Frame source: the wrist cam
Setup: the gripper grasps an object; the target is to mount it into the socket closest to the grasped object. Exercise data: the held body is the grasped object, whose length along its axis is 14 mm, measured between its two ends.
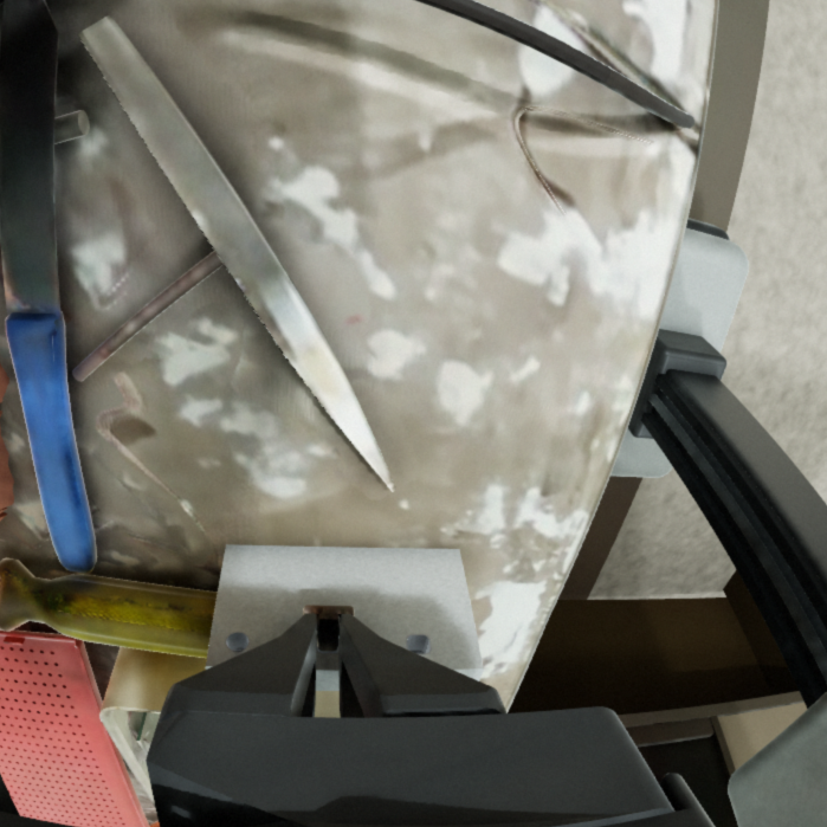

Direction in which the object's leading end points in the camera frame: [-0.06, 0.81, 0.58]
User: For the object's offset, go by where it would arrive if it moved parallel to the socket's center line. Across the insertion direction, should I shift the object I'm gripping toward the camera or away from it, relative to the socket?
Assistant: I should shift it away from the camera.
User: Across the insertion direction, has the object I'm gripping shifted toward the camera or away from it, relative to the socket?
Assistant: It has shifted toward the camera.
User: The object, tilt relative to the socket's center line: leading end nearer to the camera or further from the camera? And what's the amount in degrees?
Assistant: Nearer, 7°
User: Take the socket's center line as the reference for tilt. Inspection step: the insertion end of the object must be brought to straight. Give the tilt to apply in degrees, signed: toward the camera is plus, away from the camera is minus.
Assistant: -7°
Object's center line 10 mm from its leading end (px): [328, 621]
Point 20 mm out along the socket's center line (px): [329, 602]
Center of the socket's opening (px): [328, 643]
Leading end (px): [327, 645]
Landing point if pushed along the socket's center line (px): [327, 657]
